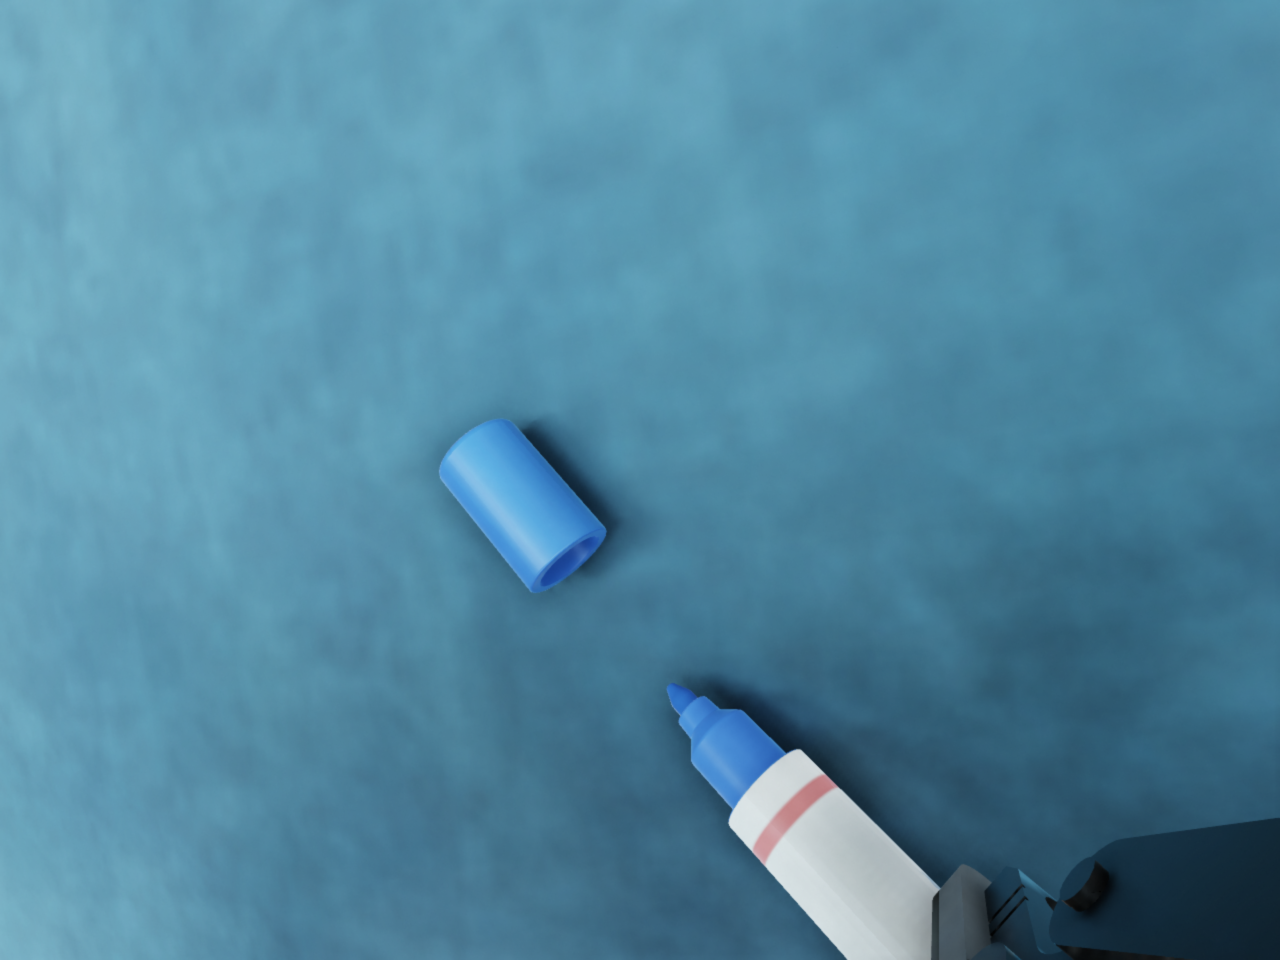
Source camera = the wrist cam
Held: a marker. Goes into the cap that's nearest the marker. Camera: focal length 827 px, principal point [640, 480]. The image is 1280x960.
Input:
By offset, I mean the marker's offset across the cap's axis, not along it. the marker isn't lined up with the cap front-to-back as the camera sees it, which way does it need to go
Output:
forward, toward the camera
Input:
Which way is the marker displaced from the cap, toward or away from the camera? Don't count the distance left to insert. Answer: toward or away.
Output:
away
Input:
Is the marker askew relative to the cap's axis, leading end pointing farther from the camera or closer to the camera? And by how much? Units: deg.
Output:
farther, 18.0°
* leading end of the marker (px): [669, 685]
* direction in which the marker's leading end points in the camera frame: [-0.64, -0.56, 0.53]
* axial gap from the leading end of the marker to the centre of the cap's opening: 3.01 cm
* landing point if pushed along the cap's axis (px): [570, 567]
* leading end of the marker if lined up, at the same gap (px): [671, 682]
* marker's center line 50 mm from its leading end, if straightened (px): [856, 909]
